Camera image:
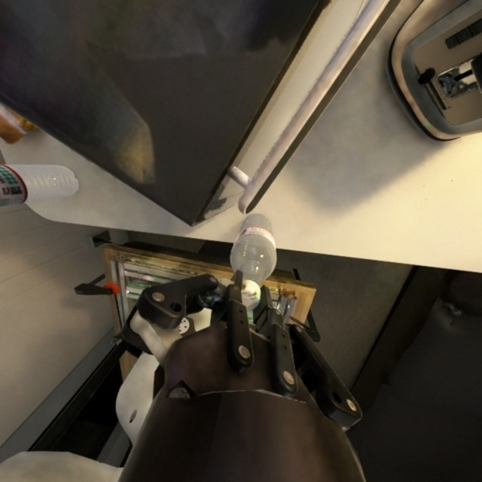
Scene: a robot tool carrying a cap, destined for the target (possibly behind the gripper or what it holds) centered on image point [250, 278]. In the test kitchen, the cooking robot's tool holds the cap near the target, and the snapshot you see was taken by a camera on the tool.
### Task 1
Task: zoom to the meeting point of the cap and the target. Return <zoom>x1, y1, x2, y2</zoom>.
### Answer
<zoom>190, 230, 290, 330</zoom>
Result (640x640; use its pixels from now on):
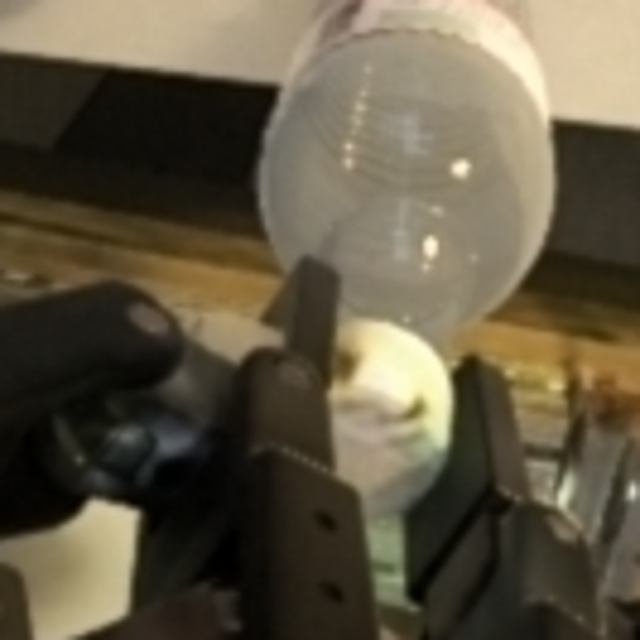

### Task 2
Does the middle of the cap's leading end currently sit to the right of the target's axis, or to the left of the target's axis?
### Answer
Left

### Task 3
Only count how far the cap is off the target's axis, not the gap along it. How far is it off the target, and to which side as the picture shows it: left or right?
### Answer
2.8 mm to the left

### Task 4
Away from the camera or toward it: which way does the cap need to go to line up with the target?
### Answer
away
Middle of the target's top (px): (390, 313)
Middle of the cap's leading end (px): (363, 394)
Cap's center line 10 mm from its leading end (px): (356, 436)
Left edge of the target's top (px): (322, 303)
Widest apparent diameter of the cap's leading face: 175 px
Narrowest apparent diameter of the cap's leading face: 143 px
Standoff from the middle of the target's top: 26.0 mm
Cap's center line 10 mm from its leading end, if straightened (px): (357, 436)
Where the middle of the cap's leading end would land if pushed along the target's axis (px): (376, 300)
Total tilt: 1°
